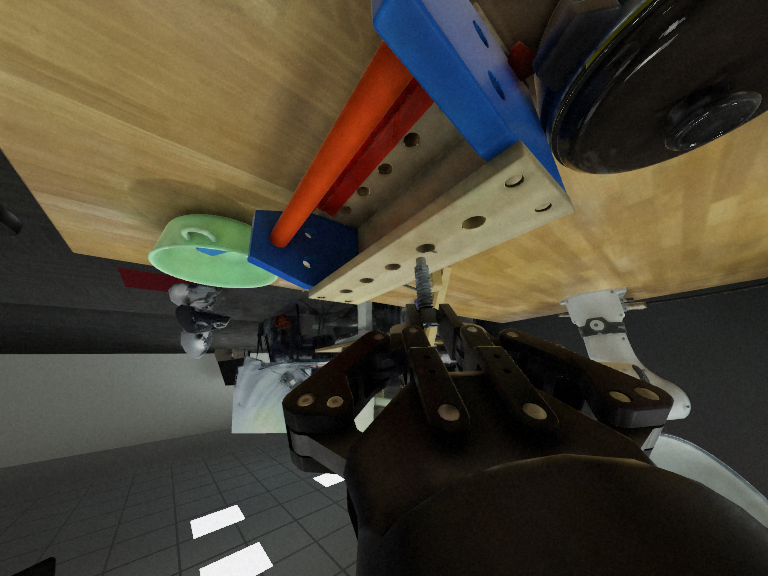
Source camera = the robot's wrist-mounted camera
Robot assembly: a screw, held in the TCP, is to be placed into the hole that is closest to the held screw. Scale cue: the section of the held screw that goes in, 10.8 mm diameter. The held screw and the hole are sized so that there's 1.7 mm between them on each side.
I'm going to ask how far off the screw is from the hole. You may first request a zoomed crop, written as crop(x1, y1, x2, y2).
crop(370, 200, 470, 300)
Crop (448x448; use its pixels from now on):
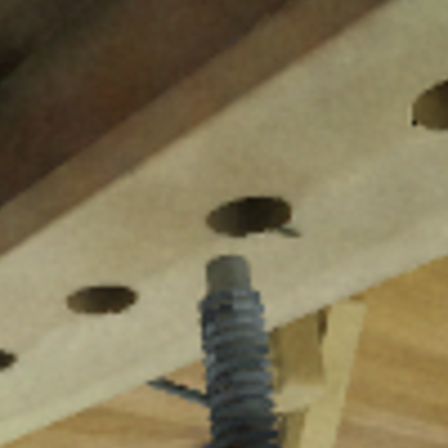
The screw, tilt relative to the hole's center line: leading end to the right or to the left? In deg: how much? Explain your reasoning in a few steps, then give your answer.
Leading end at (226, 262)
30 mm back along its center line: (243, 431)
If it were straight, that would be at (246, 432)
The difference has a component of 2.2 px to the left
At about 6.31 px/mm, that's 2.2 / 6.31 = 0.3 mm
Its rear end leans asin(0.3 / 30) = 1° that way, so its leading end points to the right
Answer: 1 degree right
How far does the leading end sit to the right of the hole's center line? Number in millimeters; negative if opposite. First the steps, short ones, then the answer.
Leading end at (226, 262), hole at (249, 218)
Gap along the axis ≈ 6.6 mm
Pushed straight in, it lands at (222, 227)
Its miss has a component of 27.5 px to the left
Scale that way ≈ 5.97 px/mm
Offset = 27.5 / 5.97 = 4.6 mm
Answer: -4.6
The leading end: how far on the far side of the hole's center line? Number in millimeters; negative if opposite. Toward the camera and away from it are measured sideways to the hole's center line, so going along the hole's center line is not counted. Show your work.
Leading end at (226, 262), hole at (249, 218)
Gap along the axis ≈ 6.6 mm
Pushed straight in, it lands at (222, 227)
Its miss has a component of 5.6 px further from the camera
Scale that way ≈ 2.66 px/mm
Offset = 5.6 / 2.66 = 2.1 mm
Answer: 2.1
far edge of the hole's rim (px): (250, 236)
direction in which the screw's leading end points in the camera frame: [-0.04, -0.94, 0.33]
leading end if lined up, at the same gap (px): (253, 253)
